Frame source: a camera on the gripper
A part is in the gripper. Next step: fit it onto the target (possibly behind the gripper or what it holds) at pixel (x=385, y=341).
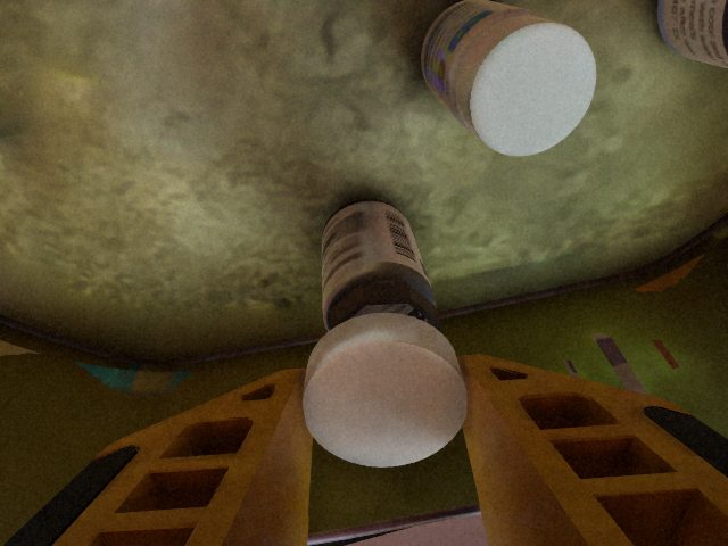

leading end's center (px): x=382, y=375
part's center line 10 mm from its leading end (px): x=384, y=408
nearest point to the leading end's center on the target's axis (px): x=391, y=377
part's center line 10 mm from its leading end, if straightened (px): x=388, y=413
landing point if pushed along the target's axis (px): x=376, y=340
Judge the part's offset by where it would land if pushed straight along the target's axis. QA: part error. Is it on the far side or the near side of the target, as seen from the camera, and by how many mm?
Near side, 1.0 mm
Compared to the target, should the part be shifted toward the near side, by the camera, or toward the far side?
Toward the far side, 1.0 mm.
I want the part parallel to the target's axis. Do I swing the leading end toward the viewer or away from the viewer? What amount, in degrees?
toward, 7.8 degrees
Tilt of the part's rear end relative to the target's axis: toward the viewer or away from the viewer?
toward
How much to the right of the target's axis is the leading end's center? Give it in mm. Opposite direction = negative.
-1.9
